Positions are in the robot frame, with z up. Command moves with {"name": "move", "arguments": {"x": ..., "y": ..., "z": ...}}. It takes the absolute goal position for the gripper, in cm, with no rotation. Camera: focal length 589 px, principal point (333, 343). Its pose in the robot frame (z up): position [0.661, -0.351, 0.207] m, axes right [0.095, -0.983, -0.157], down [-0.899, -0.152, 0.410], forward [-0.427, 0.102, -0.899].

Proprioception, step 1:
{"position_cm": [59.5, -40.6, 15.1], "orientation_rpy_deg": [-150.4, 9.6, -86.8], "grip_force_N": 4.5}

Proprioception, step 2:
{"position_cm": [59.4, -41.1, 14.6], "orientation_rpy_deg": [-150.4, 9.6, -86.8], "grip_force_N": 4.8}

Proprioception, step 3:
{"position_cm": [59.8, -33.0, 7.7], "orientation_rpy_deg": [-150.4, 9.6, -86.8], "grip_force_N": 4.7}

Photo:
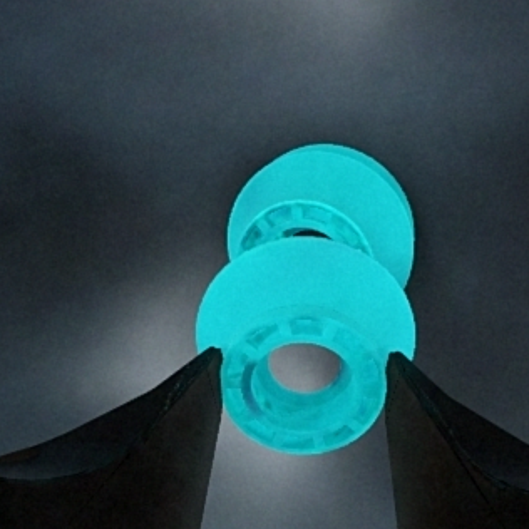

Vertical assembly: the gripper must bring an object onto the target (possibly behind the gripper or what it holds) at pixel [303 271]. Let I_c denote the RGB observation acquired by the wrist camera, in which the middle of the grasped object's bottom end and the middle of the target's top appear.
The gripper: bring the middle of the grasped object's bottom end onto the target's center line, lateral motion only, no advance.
{"name": "move", "arguments": {"x": 61.5, "y": -32.6, "z": 7.7}}
